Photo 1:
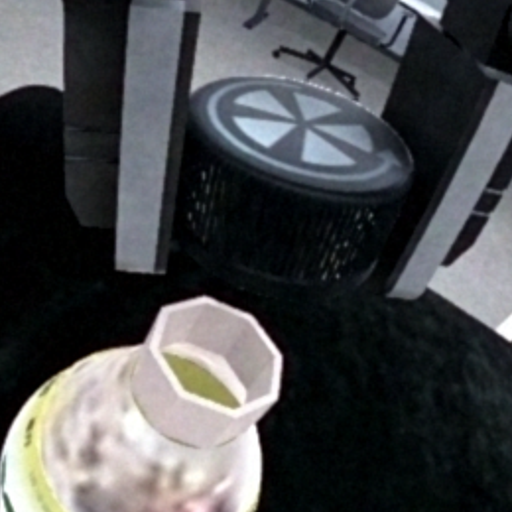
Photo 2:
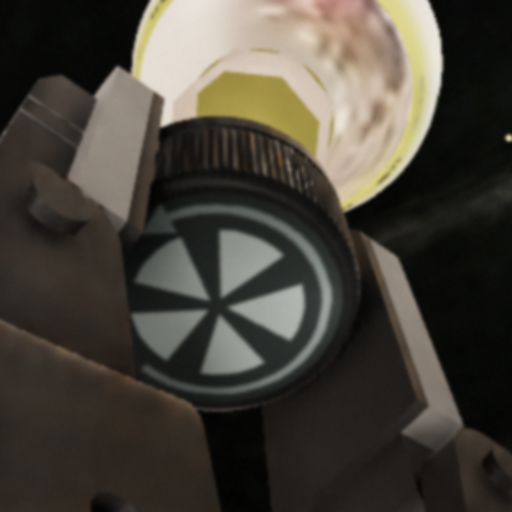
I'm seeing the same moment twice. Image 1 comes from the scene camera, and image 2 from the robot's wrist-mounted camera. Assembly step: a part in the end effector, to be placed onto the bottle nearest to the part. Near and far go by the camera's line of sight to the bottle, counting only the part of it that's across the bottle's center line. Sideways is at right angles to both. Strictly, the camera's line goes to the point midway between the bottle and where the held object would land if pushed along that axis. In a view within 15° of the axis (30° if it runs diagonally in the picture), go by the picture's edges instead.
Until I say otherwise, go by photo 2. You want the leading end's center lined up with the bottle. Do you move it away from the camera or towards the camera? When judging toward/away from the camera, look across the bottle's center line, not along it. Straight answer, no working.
towards

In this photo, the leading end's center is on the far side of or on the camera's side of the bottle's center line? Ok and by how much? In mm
4.1 mm to the far side

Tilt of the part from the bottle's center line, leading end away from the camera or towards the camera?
towards

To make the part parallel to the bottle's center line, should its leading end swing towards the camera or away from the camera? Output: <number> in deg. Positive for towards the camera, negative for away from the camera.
-2

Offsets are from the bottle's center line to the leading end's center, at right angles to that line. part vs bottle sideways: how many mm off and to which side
2.1 mm, right

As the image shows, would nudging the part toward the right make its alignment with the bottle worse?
Yes

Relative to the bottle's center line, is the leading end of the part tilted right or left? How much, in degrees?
12° left

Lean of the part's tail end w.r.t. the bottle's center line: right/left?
right
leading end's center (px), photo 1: [274, 219]
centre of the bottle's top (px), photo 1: [219, 352]
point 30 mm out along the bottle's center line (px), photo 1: [303, 228]
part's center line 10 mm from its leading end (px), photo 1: [291, 163]
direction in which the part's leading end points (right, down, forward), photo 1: [-0.13, 0.67, 0.73]
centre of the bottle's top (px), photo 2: [247, 141]
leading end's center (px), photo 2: [216, 234]
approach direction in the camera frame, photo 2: [0.16, -0.27, 0.95]
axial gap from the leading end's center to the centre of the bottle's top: 27.5 mm
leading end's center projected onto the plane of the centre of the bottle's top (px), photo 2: [248, 170]
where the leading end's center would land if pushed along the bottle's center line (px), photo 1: [204, 333]

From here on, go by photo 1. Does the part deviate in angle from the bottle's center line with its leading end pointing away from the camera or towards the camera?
away

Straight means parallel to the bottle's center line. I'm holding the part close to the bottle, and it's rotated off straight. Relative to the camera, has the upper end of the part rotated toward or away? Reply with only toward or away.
toward
